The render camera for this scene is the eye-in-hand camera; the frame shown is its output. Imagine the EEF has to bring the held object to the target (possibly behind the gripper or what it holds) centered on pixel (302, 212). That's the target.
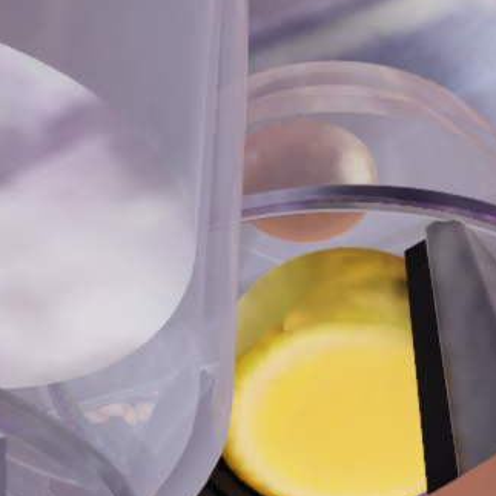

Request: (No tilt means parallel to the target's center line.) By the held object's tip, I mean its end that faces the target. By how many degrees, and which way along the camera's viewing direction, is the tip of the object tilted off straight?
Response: 15° away from the camera
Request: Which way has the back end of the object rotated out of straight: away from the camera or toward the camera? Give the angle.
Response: Toward the camera, 15°
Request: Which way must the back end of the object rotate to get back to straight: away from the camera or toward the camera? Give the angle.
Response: Away from the camera, 15°
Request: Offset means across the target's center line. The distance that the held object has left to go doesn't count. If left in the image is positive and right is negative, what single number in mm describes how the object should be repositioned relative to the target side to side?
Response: +5.5 mm
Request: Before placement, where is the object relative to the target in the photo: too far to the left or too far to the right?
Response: It's too far to the right.
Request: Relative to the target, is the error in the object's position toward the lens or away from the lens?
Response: Toward the lens
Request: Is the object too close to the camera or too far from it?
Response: Too close
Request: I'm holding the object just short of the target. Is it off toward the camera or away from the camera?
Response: It's off toward the camera.
